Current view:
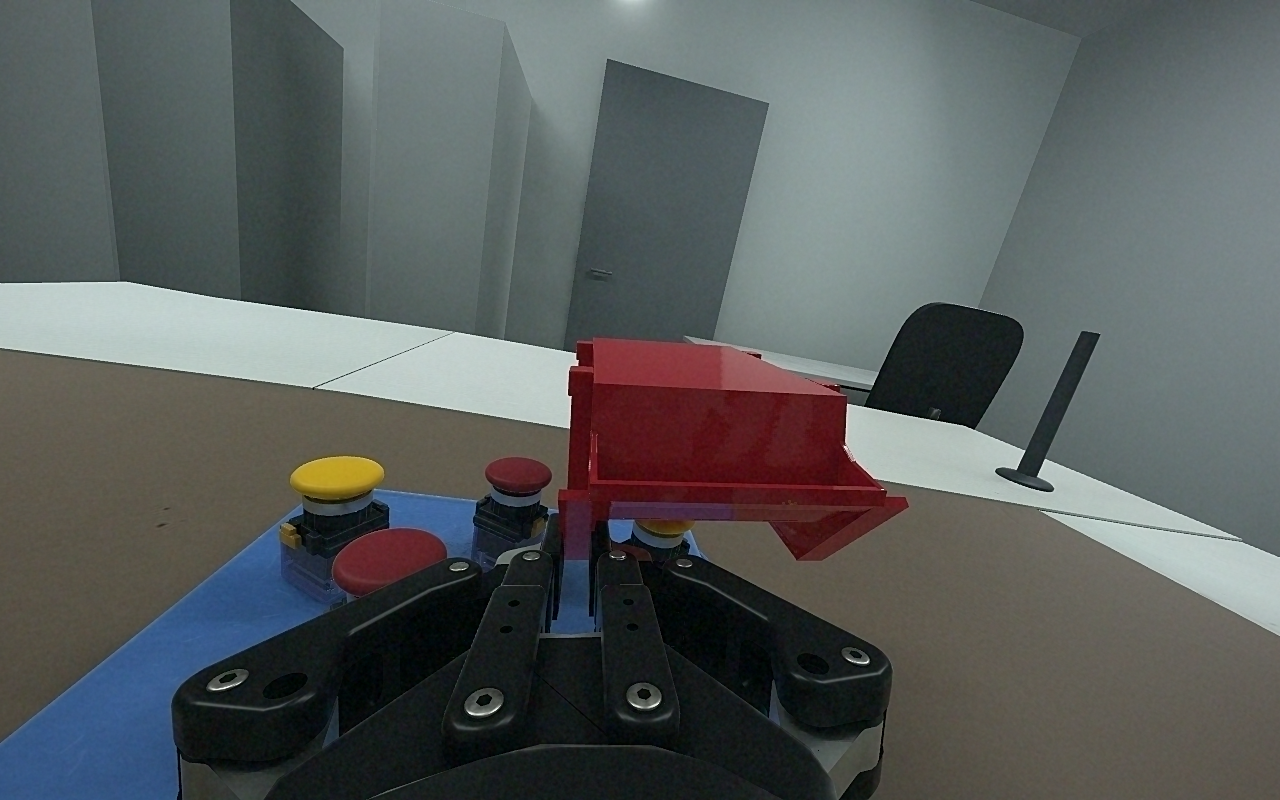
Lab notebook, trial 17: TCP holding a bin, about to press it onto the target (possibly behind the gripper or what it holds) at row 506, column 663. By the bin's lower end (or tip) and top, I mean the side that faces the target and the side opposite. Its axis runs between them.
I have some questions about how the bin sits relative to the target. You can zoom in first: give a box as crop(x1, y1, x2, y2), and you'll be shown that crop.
crop(460, 280, 820, 640)
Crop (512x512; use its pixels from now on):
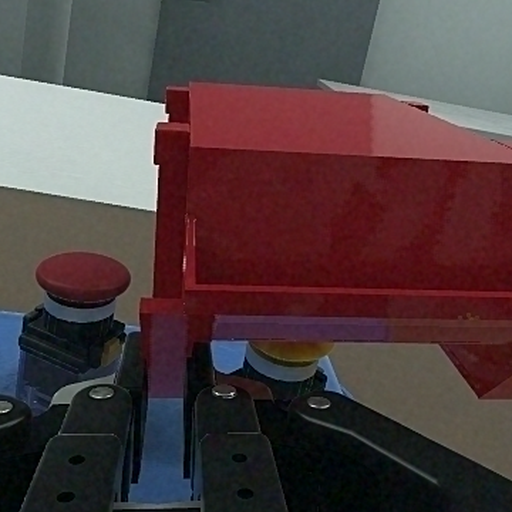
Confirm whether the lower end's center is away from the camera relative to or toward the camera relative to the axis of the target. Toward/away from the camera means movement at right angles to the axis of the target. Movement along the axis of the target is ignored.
Toward
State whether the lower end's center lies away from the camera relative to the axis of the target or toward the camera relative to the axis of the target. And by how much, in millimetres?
Toward, 2 mm
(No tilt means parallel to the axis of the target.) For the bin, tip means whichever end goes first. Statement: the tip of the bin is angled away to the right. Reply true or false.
true
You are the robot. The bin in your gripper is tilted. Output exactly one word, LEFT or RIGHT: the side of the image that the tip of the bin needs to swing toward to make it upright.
LEFT
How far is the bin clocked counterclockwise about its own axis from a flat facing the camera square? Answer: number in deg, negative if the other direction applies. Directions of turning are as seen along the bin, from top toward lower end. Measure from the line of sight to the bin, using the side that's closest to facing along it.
12
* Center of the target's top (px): (289, 321)
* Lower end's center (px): (296, 293)
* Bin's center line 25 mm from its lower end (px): (302, 235)
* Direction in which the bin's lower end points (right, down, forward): [-0.08, 0.97, 0.24]
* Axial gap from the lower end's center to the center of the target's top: 14 mm
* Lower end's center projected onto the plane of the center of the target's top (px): (289, 324)
